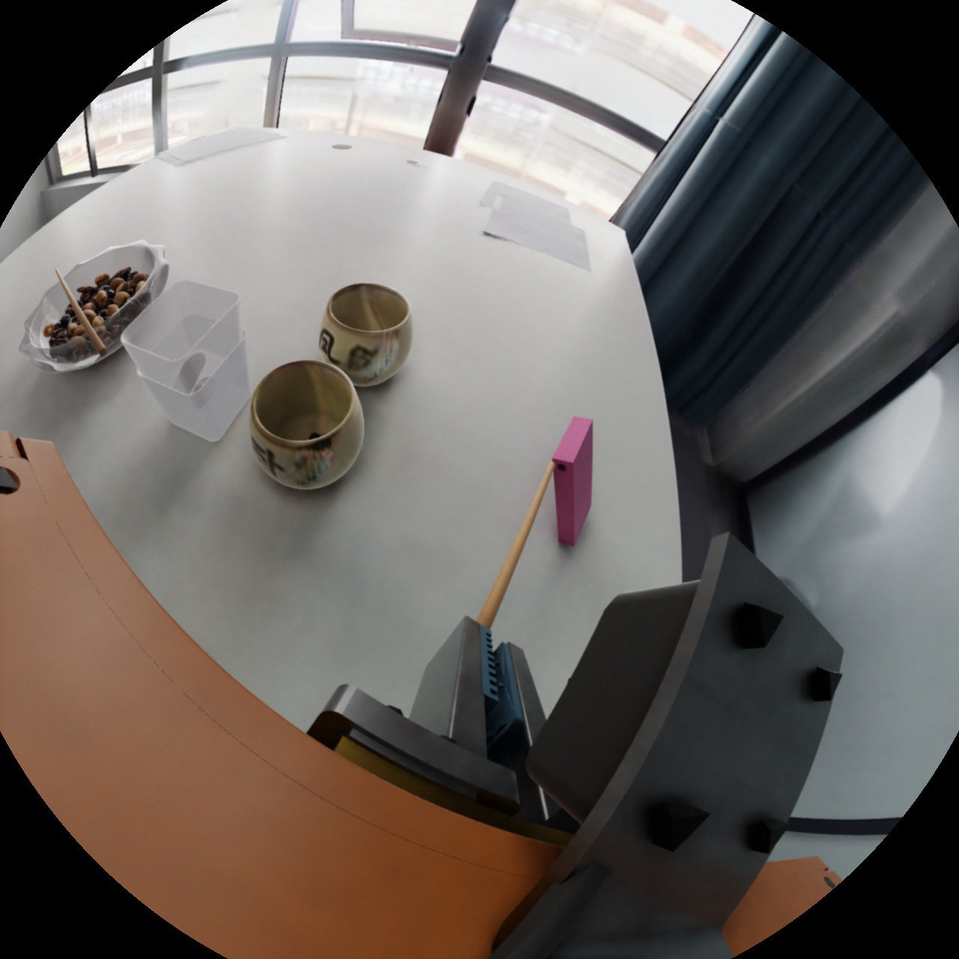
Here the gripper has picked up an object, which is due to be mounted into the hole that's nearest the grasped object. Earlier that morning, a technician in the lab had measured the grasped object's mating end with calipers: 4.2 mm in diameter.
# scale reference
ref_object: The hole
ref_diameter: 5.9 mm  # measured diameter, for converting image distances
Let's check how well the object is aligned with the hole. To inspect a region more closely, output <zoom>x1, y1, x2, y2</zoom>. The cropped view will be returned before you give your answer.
<zoom>510, 420, 610, 520</zoom>
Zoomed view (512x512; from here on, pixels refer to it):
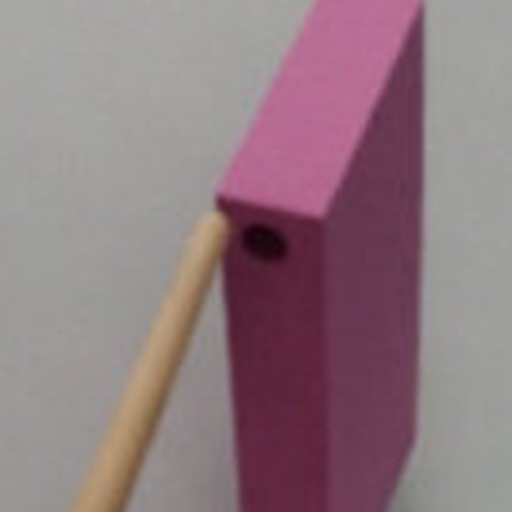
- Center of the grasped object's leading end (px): (216, 221)
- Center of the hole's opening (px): (264, 243)
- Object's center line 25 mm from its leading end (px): (167, 343)
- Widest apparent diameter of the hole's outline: 50 px
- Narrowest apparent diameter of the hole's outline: 33 px
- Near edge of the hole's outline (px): (271, 228)
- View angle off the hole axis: 49.2°
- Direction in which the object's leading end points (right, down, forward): [0.36, -0.54, 0.76]
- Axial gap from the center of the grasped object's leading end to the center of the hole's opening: 5 mm
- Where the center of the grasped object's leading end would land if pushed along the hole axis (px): (230, 194)

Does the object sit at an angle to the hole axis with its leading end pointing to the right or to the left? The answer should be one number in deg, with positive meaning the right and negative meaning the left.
-3.4

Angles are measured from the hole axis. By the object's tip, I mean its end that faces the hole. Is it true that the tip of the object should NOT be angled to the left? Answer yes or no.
yes

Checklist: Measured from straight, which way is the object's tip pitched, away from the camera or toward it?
The tip is pitched 16.4° away from the camera.

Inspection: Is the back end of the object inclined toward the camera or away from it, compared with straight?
The back end is inclined 16.4° toward the camera.

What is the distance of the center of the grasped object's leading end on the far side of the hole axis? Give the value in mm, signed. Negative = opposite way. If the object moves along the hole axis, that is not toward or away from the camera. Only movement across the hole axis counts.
-5

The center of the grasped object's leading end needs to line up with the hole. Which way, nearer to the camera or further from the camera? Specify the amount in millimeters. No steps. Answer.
5 mm further
